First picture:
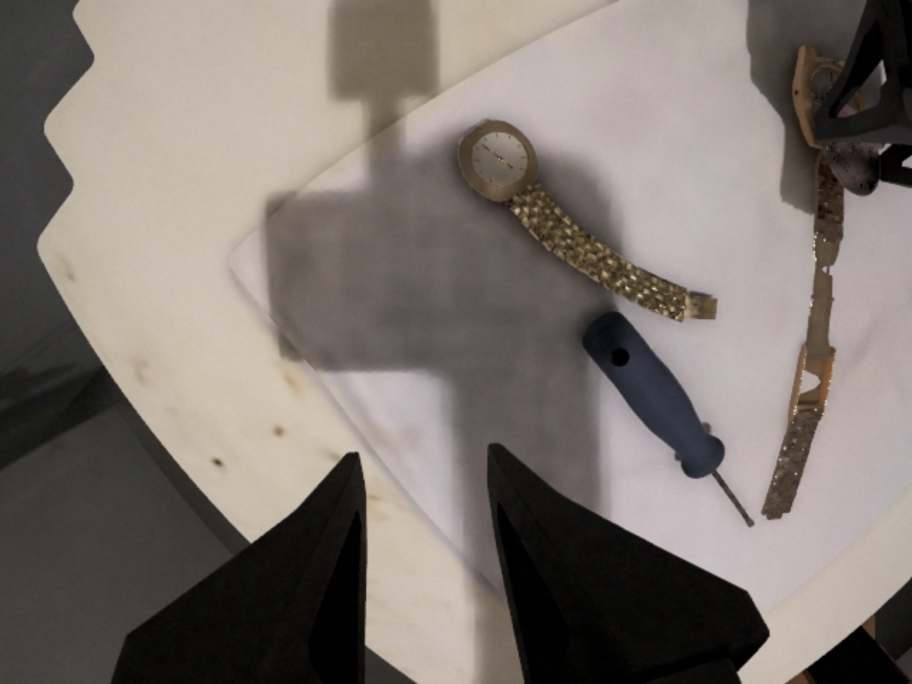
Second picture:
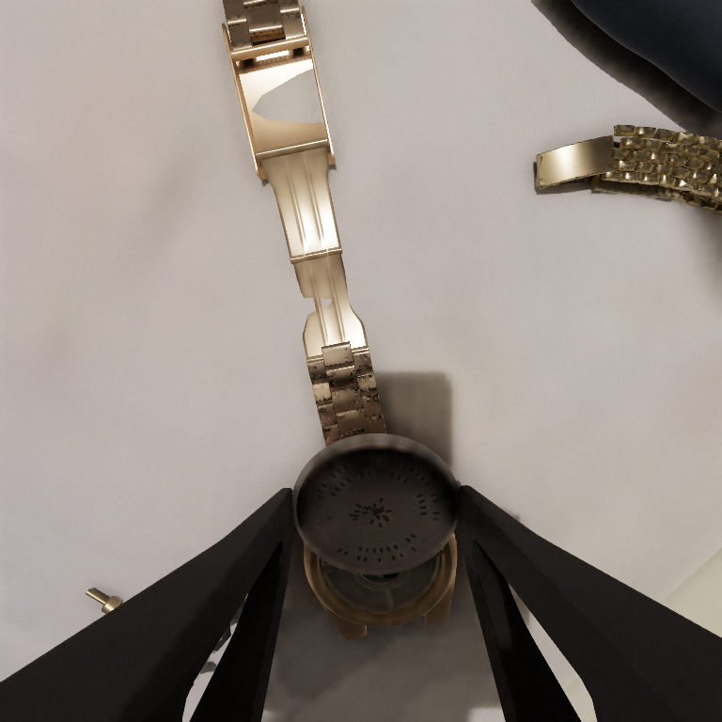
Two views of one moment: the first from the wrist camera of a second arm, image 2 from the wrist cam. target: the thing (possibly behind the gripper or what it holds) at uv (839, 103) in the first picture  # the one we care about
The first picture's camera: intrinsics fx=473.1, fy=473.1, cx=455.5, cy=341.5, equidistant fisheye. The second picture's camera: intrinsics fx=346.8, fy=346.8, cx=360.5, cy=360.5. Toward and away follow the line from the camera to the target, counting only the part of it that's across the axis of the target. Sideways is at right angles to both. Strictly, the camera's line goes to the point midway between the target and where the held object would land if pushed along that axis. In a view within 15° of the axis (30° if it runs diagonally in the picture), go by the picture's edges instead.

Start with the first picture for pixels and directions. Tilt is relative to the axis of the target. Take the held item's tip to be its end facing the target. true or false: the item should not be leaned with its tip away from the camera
false

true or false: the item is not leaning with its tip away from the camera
true

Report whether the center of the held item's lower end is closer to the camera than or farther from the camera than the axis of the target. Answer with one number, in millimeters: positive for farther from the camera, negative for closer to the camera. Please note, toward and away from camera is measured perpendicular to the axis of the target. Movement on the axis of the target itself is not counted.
-13.7

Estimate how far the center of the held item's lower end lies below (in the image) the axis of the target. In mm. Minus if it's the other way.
+24.5

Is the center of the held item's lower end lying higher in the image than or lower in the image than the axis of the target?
Lower

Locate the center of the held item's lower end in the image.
(850, 147)

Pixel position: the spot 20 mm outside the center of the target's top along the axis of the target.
(863, 96)

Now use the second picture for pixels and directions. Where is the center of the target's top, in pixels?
(380, 565)

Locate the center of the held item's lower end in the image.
(375, 507)

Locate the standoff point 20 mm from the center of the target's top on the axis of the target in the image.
(384, 614)

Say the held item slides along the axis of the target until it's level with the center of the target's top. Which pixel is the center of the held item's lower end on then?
(374, 490)

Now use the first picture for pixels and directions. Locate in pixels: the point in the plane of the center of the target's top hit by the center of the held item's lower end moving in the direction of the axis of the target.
(838, 149)

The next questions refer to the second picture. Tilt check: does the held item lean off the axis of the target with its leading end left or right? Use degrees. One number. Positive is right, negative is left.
+1.3
